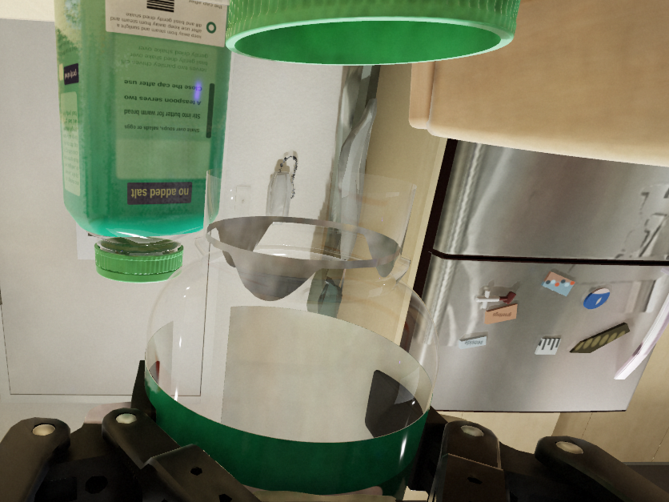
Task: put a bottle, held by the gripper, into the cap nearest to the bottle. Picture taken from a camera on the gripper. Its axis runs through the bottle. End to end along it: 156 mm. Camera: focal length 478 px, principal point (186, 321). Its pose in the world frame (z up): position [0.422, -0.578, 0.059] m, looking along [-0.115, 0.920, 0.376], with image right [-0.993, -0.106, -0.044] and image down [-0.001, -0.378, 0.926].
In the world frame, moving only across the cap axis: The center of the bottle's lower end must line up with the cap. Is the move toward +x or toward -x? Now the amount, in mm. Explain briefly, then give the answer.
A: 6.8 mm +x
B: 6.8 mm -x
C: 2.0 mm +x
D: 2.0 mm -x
Move to the right ≈ 7.1 mm, along [-0.93, -0.37, 0.00]
Move away from the viewer ≈ 0.5 mm, along [-0.37, 0.93, 0.00]
x: 7.1 × -0.93 + 0.5 × -0.37 = -6.8 mm
Answer: B
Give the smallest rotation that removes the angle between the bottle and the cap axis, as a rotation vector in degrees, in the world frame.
[1, 0, 0]
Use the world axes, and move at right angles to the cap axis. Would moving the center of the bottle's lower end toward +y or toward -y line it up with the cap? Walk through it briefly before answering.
Move to the right ≈ 7.1 mm, along [-0.93, -0.37, 0.00]
Move away from the viewer ≈ 0.5 mm, along [-0.37, 0.93, 0.00]
y: 7.1 × -0.37 + 0.5 × 0.93 = -2.2 mm
Answer: -y
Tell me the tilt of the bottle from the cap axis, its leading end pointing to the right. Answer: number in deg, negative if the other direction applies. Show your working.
Leading end at (307, 176)
50 mm back along its center line: (282, 354)
If it were straight, that would be at (283, 356)
The difference has a component of 1.0 px to the left
At about 3.52 px/mm, that's 1.0 / 3.52 = 0.3 mm
Its rear end leans asin(0.3 / 50) = 0° that way
Answer: 0
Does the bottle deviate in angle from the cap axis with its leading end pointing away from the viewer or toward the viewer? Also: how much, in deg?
1° toward
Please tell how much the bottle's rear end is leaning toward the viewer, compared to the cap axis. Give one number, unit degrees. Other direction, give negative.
-1
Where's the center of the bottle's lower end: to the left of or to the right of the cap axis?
Left
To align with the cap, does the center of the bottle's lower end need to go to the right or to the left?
Right
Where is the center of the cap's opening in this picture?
(357, 45)
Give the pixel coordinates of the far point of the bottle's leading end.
(311, 168)
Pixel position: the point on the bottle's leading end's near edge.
(302, 189)
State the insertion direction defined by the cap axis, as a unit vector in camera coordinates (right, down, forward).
[0.04, -0.93, -0.38]
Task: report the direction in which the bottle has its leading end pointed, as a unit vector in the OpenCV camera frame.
[0.04, -0.92, -0.40]
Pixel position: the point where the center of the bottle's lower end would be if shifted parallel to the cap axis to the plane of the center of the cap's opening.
(325, 44)
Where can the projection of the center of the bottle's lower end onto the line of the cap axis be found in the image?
(337, 178)
